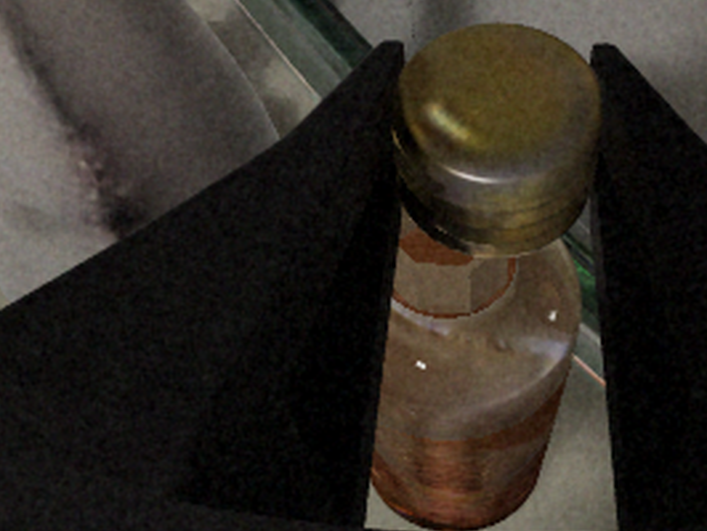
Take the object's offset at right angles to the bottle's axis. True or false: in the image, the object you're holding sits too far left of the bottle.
False

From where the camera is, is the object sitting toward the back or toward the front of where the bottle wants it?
front

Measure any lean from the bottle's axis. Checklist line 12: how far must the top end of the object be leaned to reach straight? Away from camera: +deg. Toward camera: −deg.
5°

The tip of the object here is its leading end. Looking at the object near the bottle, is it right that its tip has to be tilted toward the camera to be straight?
Yes
